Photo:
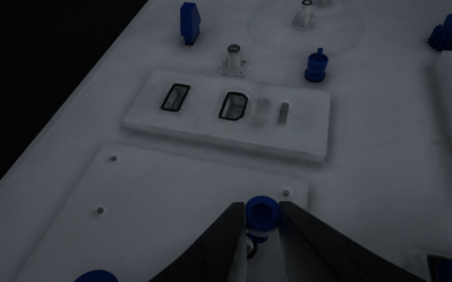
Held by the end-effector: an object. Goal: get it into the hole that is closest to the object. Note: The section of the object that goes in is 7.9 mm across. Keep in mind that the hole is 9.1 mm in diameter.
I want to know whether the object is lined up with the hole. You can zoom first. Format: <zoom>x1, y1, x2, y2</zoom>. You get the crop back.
<zoom>220, 182, 320, 282</zoom>
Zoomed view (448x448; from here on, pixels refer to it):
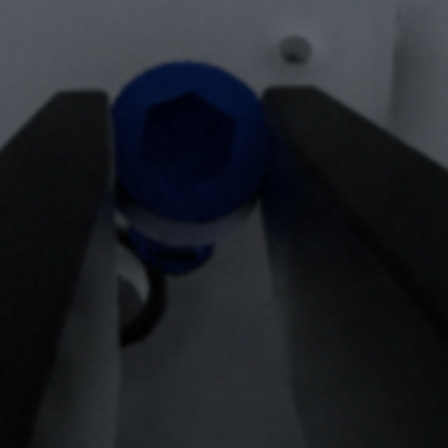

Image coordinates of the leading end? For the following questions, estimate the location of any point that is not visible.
[172, 232]

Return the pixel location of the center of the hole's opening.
[98, 283]

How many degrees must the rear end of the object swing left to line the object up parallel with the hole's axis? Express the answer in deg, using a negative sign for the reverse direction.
1

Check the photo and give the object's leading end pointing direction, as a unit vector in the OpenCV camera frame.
[0.05, 0.51, 0.86]

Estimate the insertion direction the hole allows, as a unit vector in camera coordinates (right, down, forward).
[0.04, 0.63, 0.78]

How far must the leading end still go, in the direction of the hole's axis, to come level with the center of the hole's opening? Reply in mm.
6.9 mm

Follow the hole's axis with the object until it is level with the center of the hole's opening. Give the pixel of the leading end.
[169, 260]

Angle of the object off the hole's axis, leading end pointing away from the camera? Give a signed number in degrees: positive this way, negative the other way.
8

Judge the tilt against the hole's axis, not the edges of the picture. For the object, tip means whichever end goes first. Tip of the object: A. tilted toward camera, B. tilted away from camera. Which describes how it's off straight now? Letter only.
B

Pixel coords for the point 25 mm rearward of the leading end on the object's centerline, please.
[186, 149]

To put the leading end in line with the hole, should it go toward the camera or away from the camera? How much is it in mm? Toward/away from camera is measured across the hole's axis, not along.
toward, 2.7 mm

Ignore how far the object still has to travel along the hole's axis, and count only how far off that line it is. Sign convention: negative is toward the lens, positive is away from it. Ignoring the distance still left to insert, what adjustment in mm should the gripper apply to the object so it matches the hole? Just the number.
-2.7

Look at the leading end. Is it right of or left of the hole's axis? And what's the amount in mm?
right, 6.5 mm

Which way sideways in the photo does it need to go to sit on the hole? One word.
left
